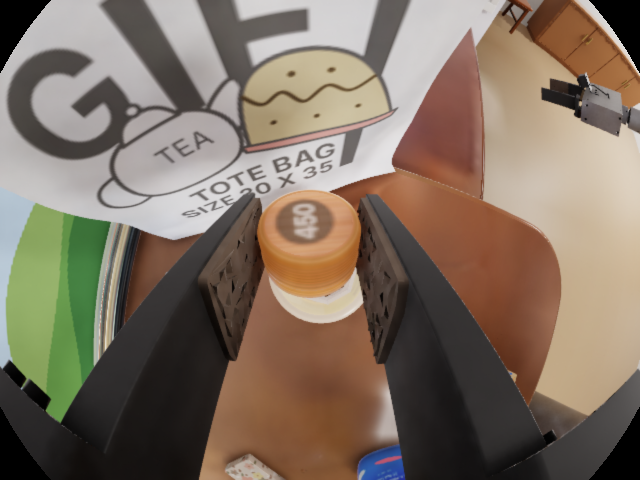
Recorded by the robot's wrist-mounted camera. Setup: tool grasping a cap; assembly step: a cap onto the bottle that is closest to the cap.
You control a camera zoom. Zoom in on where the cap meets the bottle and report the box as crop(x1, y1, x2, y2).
crop(230, 170, 370, 310)
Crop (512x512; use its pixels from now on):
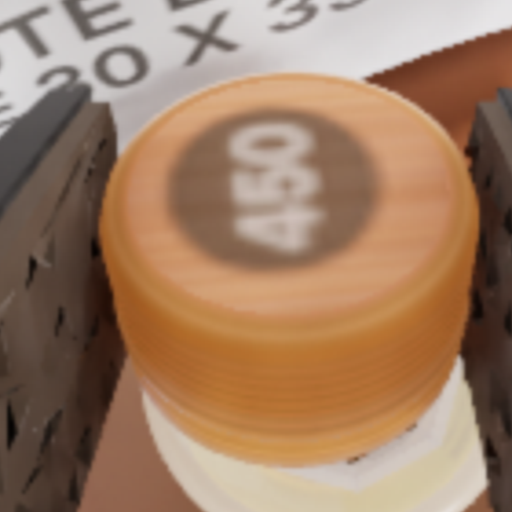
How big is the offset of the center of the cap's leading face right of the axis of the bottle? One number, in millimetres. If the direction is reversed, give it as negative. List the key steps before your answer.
Leading end at [294, 319], bottle at [343, 368]
Gap along the axis ≈ 10.2 mm
Pushed straight on, it lands at [296, 324]
Its miss has a component of 46.9 px left
Scale that way ≈ 9.4 px/mm
Offset = 46.9 / 9.4 = 5.0 mm
=> -5.0
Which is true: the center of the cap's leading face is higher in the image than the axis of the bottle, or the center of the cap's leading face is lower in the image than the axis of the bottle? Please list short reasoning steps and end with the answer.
Leading end at [294, 319], bottle at [343, 368]
Gap along the axis ≈ 10.2 mm
Pushed straight on, it lands at [296, 324]
Its miss has a component of 44.3 px up in the image
Scale that way ≈ 9.39 px/mm
Offset = 44.3 / 9.39 = 4.7 mm
=> Higher
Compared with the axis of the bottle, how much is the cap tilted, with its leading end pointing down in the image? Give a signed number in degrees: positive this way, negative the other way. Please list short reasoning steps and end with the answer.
Leading end at [294, 319]
10 mm back along its center line: [290, 253]
If it were straight, that would be at [290, 313]
The difference has a component of 61.5 px up in the image
At about 11.65 px/mm, that's 61.5 / 11.65 = 5.3 mm
Its tail end leans asin(5.3 / 10) = 32° that way, so its leading end points down in the image
=> 32
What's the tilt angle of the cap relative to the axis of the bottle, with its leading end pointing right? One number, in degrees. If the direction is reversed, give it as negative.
0
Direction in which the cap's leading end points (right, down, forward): [0.00, 0.63, 0.78]
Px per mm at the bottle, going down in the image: 9.4
